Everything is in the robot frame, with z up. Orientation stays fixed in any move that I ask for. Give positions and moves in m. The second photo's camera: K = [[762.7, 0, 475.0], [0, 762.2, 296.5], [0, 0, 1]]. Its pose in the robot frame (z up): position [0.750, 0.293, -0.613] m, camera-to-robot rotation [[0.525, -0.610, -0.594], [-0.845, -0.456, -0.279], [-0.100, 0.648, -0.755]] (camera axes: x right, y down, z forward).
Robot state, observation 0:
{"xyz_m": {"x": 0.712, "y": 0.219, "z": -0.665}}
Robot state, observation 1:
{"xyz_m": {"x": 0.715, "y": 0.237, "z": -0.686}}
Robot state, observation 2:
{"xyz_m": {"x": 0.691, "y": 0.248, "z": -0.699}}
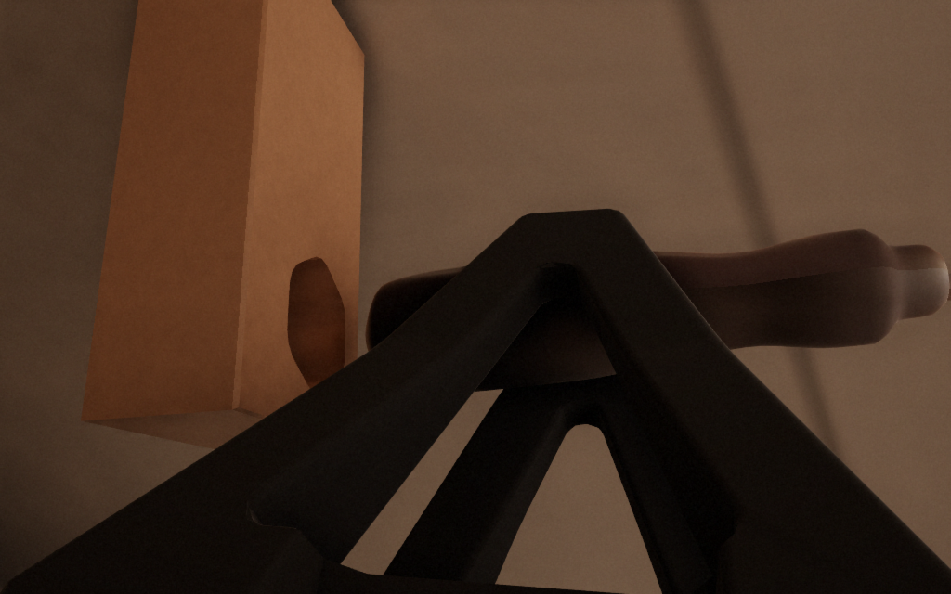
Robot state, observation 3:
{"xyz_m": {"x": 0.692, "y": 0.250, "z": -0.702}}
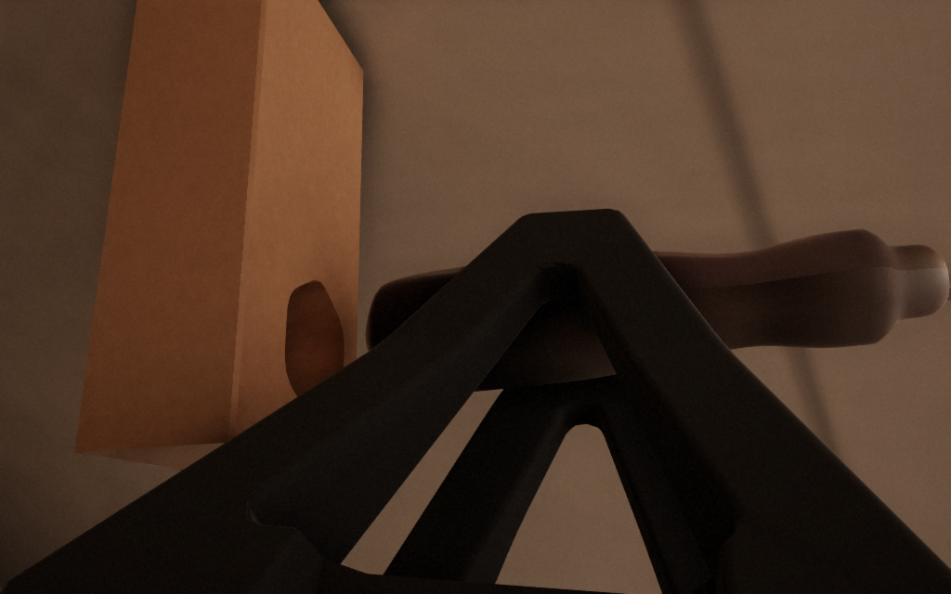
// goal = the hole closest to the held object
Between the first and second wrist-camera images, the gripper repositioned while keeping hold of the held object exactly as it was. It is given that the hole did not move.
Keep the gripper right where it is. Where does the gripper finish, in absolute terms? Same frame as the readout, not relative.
{"x": 0.692, "y": 0.250, "z": -0.702}
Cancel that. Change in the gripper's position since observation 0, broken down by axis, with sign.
{"x": -0.020, "y": 0.031, "z": -0.037}
